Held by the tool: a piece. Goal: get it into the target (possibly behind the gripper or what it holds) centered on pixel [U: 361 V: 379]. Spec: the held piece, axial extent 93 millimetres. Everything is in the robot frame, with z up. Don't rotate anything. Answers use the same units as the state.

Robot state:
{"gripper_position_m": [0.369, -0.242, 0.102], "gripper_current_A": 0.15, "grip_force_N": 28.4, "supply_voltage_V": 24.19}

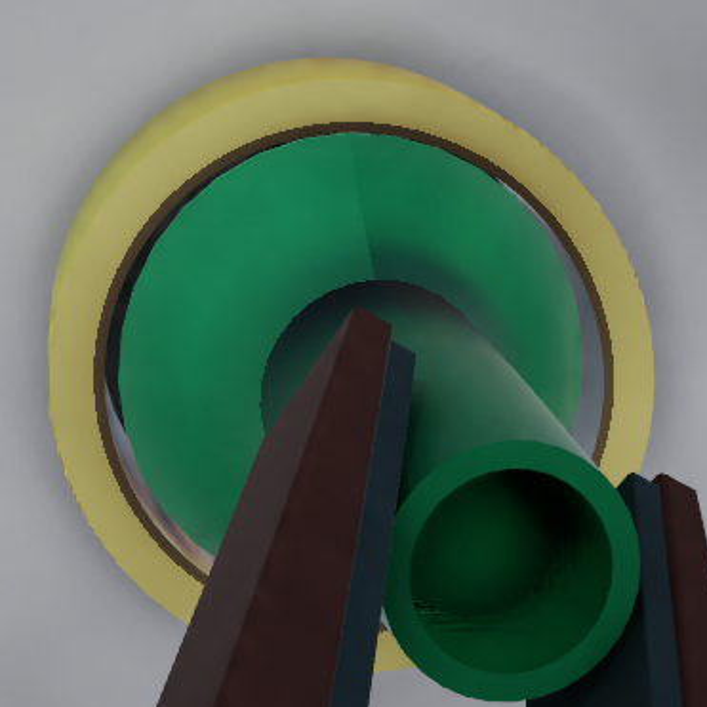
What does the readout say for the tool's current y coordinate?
-0.242 m
